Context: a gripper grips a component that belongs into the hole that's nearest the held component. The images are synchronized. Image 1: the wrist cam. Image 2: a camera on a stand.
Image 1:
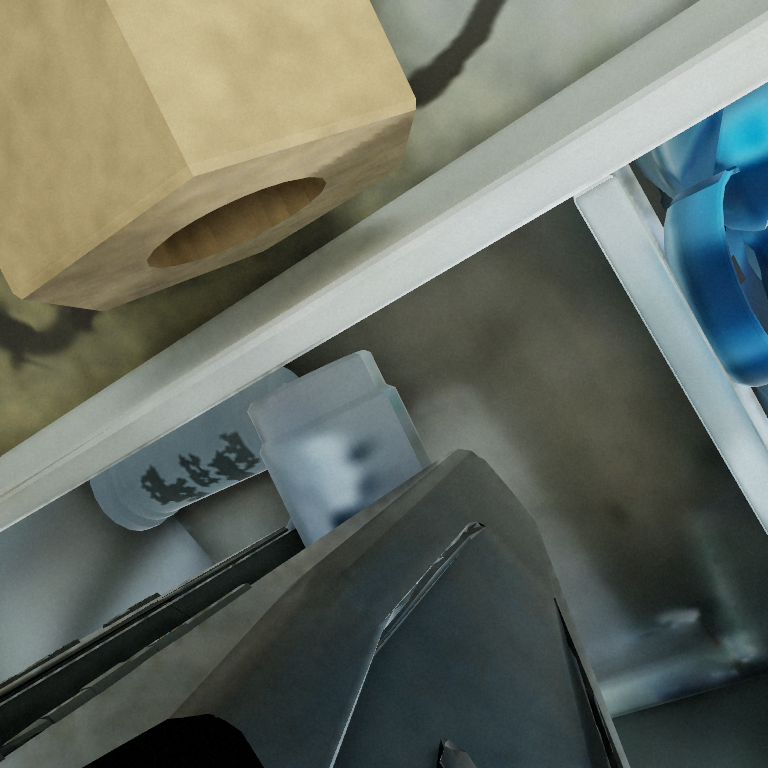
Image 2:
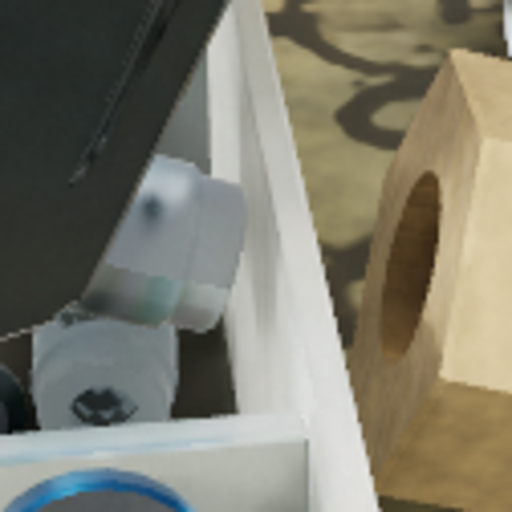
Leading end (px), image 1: [307, 377]
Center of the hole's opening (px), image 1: [238, 224]
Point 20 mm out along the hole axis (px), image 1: [351, 453]
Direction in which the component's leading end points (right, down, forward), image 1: [-0.44, -0.90, 0.00]
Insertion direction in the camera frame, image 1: [-0.44, -0.90, -0.06]
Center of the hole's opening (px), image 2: [409, 267]
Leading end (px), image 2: [224, 259]
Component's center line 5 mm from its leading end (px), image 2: [160, 243]
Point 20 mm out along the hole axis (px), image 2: [147, 213]
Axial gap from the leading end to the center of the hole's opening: 13.1 mm
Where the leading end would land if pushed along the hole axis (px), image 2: [390, 292]
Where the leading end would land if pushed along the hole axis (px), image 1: [238, 237]
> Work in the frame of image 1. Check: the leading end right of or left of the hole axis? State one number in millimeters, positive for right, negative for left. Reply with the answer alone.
-0.5
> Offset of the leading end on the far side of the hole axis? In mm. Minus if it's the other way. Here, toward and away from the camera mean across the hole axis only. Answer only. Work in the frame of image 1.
4.9
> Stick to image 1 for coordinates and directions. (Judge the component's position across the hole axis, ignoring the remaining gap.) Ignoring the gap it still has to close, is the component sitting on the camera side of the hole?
No
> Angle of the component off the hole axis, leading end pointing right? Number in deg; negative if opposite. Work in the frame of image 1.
0
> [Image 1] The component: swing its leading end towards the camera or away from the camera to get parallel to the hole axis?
Towards
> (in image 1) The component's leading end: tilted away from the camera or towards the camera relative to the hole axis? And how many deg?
Away, 3 deg
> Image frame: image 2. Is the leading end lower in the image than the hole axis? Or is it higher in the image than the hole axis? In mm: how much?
Lower, 2.1 mm
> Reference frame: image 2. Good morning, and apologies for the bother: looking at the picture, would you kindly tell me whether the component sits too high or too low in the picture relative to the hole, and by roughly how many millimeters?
Too low, by 2.1 mm
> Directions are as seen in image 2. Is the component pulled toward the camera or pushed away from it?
pushed
